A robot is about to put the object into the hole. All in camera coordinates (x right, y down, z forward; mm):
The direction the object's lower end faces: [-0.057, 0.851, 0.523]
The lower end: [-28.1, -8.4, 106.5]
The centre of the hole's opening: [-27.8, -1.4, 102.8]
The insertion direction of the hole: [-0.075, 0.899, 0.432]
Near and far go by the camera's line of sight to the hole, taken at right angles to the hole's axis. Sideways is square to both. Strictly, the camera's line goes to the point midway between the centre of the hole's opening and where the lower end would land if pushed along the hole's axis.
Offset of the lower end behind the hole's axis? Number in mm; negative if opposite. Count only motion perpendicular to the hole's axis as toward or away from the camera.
6.4
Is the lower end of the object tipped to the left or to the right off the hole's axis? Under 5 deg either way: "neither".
neither
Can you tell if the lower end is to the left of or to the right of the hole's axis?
right
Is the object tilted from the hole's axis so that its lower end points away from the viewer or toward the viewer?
away
